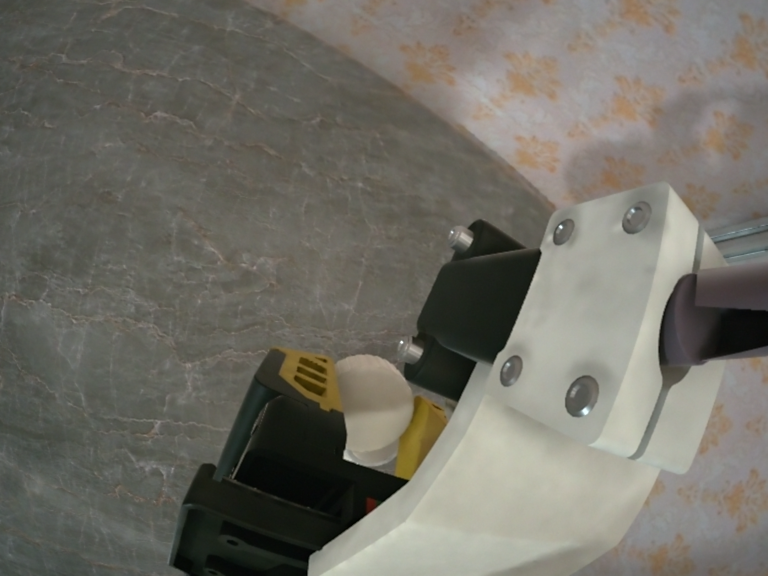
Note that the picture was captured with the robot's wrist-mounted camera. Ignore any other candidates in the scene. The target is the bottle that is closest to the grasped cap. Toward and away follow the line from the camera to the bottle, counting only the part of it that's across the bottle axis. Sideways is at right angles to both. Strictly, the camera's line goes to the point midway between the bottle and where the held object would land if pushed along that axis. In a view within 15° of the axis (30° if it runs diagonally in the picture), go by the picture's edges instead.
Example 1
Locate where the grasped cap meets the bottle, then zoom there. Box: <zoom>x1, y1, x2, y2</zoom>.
<zoom>210, 270, 450, 510</zoom>
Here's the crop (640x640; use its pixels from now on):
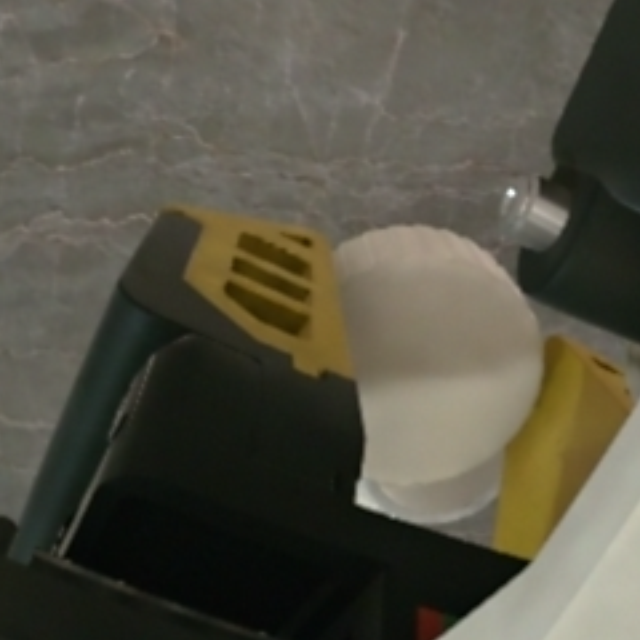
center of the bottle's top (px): x=445, y=436
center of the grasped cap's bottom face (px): x=405, y=340
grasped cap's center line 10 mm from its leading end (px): x=414, y=364
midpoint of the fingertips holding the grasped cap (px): x=424, y=313
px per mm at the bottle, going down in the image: 5.3
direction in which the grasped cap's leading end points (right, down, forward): [-0.21, -0.12, 0.97]
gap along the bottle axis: 8.6 mm
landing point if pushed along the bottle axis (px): x=386, y=333
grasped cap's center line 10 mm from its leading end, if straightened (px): x=429, y=348
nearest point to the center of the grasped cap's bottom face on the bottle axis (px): x=465, y=446
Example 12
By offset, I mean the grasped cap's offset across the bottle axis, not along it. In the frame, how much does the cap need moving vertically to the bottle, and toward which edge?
12.9 mm, toward the bottom edge
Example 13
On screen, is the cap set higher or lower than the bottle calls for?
higher
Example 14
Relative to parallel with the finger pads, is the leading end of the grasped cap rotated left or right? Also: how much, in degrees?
2° left
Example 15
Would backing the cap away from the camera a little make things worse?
No
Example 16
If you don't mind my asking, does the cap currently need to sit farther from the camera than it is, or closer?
farther
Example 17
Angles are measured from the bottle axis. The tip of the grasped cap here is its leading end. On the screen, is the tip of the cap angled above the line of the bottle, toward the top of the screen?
Yes
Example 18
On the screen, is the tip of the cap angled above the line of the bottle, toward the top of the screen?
Yes
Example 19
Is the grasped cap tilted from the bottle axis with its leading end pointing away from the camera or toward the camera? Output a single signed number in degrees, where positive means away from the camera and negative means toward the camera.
5
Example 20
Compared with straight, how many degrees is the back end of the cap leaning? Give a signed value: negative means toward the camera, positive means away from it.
-5°
